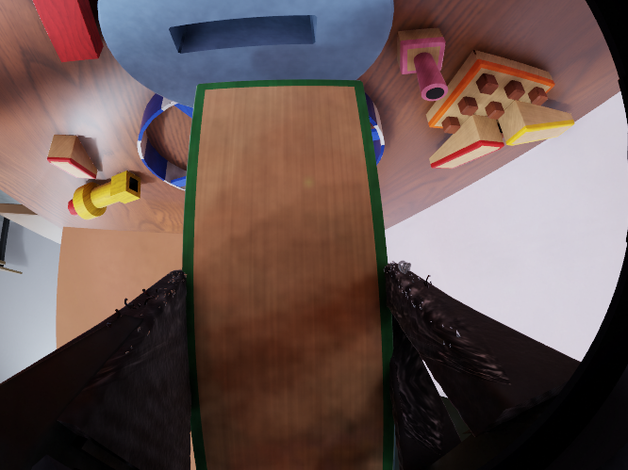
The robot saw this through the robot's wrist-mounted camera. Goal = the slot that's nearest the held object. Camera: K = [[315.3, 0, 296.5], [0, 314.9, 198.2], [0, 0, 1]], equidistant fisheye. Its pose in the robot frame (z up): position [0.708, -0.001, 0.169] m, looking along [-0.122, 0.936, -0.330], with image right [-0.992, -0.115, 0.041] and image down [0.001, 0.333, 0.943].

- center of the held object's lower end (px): (279, 90)
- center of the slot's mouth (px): (242, 33)
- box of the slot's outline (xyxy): [167, 15, 317, 53]
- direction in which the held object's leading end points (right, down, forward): [-0.04, -0.96, 0.29]
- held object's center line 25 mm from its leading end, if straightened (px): (280, 144)
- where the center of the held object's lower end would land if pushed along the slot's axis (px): (279, 37)
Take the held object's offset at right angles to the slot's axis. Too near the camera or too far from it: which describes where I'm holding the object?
Too far from it.
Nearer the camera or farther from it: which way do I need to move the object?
Nearer the camera.
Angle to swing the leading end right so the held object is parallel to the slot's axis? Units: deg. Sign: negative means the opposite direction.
0
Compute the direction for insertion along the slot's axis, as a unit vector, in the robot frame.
[0.00, 0.00, -1.00]
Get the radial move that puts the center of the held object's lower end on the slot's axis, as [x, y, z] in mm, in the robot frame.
[16.3, -2.4, 0.0]
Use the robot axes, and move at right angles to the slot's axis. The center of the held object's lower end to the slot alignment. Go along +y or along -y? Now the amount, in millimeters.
-y, 2.4 mm
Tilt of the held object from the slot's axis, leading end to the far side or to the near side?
near side
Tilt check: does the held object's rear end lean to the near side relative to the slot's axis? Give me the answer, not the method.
no
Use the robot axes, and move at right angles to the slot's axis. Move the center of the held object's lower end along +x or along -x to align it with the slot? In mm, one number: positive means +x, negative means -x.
16.3
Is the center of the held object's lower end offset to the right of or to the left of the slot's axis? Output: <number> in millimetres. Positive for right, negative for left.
16.3
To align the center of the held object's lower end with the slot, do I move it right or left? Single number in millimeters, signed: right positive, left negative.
-16.3
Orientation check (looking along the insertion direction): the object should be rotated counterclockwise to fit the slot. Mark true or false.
True
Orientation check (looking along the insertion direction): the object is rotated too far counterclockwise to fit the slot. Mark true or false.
False
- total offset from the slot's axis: 16.5 mm
